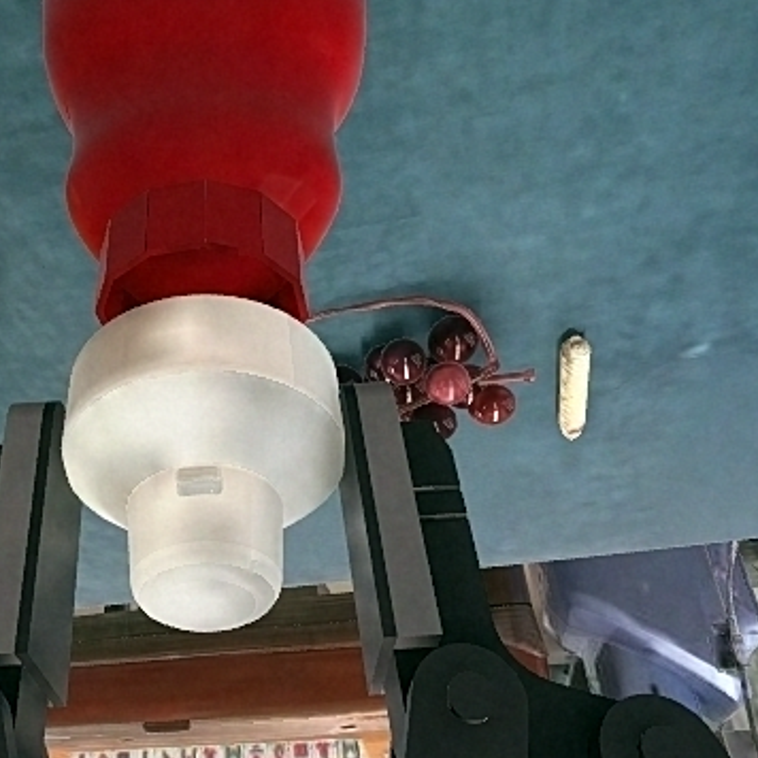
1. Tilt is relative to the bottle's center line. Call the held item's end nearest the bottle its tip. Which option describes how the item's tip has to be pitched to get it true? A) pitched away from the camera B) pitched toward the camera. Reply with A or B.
B

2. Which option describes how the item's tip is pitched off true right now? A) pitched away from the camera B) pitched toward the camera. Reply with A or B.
A

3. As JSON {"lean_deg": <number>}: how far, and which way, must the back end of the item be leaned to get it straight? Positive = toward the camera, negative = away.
{"lean_deg": -9}
